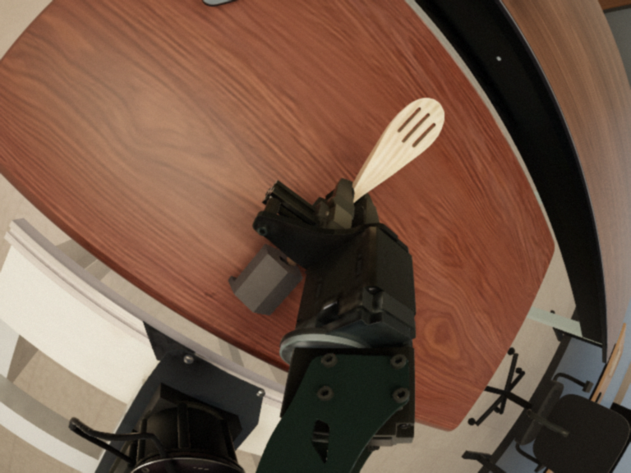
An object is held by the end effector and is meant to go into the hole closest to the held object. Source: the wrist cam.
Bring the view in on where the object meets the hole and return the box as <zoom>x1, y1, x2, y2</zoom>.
<zoom>250, 220, 350, 320</zoom>
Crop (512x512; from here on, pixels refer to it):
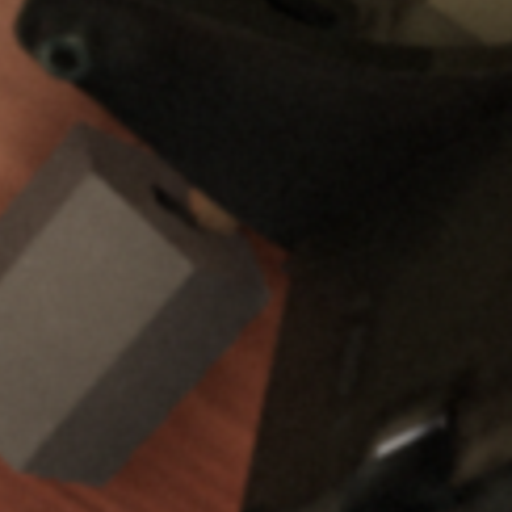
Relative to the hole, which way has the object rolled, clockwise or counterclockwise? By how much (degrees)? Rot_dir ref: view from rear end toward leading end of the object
Hard to tell from this view: probably between 10.0° clockwise and 33.0° counterclockwise. I'd look again from closer, or from another side.
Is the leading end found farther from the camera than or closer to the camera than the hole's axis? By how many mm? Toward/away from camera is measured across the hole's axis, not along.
Can't tell exactly from this view: somewhere between 2.0 mm farther and 12.0 mm farther. A closer look or another angle would help.
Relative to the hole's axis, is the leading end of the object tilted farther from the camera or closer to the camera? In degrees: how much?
farther, 16.4°
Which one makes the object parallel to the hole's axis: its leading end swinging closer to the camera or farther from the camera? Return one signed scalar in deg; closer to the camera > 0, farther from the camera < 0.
16.4
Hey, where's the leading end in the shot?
x=207, y=215
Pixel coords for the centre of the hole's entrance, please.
x=175, y=207
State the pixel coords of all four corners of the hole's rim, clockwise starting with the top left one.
x=149, y=180, x=192, y=211, x=201, y=234, x=156, y=204
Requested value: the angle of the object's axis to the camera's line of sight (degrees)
60.0°
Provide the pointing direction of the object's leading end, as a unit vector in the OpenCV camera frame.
[-0.63, 0.67, 0.40]
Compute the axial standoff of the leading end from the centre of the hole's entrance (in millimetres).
1.1 mm
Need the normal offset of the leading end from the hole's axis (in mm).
5.9 mm
